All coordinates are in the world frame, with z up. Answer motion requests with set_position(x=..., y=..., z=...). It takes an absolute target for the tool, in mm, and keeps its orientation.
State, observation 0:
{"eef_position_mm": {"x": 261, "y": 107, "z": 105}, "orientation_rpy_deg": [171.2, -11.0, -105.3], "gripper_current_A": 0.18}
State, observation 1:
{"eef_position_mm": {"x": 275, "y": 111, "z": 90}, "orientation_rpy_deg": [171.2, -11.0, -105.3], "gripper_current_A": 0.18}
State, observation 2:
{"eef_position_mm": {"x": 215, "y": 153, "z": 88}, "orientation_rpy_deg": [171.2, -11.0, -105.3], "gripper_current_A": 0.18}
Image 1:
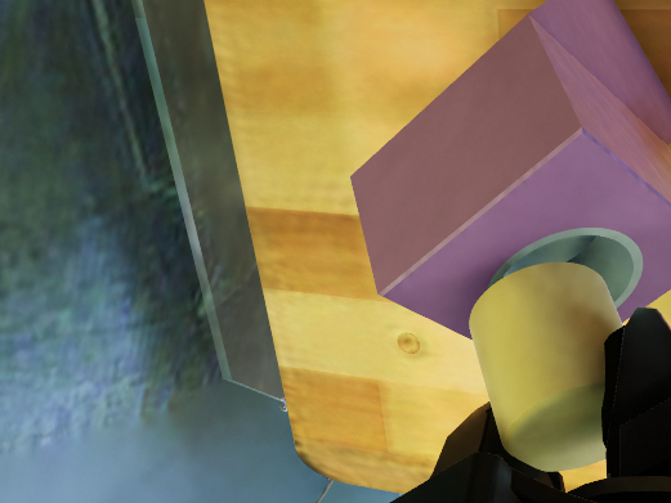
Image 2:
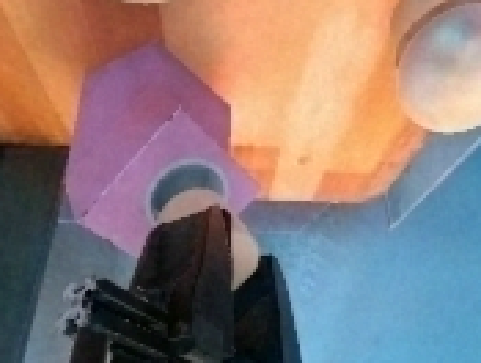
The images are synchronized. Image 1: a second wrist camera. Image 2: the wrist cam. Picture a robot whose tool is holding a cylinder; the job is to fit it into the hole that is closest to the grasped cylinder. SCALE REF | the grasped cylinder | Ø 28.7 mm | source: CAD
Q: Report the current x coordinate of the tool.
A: 215
